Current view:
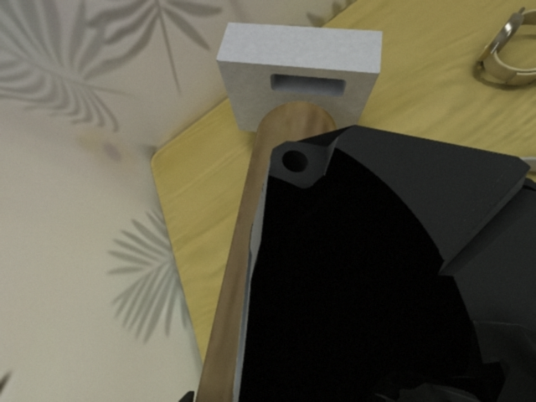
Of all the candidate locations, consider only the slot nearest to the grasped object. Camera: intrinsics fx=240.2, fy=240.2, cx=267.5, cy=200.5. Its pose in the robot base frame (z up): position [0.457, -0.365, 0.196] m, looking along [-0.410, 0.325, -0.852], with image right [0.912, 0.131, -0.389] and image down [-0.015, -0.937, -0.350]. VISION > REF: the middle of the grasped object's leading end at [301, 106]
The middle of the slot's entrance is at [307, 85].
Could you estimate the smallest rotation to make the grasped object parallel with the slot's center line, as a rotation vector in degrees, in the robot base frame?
[0, 0, 0]

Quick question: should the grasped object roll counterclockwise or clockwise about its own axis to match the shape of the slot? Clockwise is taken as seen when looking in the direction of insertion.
Clockwise

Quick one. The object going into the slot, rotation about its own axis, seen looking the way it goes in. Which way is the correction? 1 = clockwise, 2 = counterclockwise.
1

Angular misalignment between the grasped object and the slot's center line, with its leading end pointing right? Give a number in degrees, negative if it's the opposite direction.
-0.3

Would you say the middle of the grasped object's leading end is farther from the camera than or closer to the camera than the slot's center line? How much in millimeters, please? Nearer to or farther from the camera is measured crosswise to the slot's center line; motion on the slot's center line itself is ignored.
Closer, 1 mm

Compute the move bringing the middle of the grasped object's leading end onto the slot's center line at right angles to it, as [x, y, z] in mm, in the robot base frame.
[0.7, 0.0, -1.1]

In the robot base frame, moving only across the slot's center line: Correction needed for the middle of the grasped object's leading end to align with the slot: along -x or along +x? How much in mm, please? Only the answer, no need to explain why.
+x, 1 mm

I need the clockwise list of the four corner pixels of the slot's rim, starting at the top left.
[269, 73], [347, 79], [342, 97], [271, 90]

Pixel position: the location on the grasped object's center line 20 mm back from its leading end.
[297, 132]

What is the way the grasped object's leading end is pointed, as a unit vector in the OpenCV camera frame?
[0.18, -0.94, 0.30]

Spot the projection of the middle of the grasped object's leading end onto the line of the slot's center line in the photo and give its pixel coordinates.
[303, 107]
